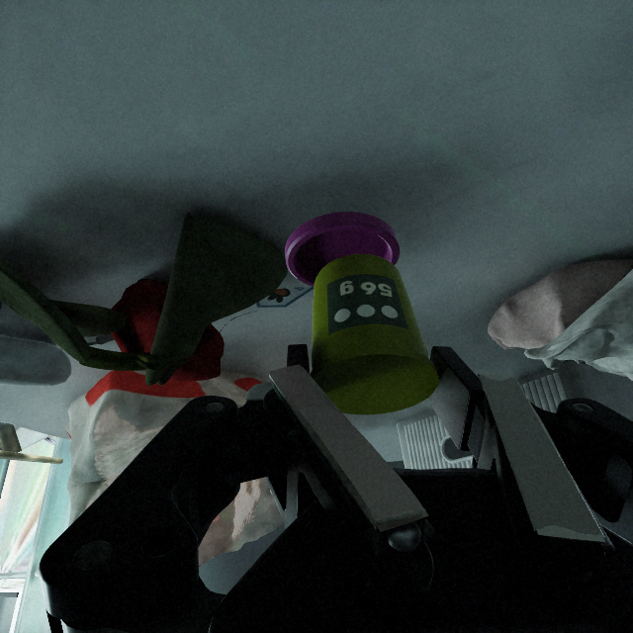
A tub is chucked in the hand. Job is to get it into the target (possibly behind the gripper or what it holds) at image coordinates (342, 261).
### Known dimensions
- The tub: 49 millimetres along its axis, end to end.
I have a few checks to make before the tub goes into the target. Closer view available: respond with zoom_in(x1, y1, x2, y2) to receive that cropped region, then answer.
zoom_in(260, 170, 560, 470)
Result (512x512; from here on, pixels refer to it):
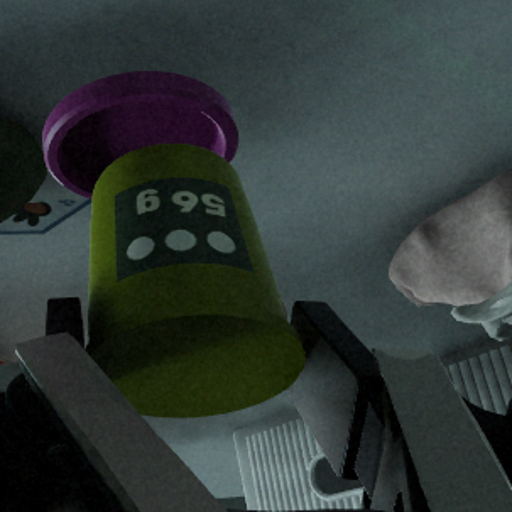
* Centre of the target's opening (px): (141, 155)
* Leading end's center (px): (166, 193)
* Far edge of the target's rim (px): (146, 198)
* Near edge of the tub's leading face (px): (162, 141)
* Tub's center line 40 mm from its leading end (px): (180, 333)
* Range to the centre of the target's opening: 19.8 cm
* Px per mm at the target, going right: 3.9
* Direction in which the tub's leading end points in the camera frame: [-0.02, -0.81, 0.59]
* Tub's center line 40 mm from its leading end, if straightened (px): (182, 344)
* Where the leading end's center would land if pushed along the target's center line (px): (162, 152)

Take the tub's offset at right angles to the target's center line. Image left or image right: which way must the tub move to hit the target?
Image left

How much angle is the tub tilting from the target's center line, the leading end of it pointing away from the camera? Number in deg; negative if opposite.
8

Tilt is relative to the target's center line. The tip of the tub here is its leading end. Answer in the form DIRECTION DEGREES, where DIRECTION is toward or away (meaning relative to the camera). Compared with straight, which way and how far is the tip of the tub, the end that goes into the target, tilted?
away 8
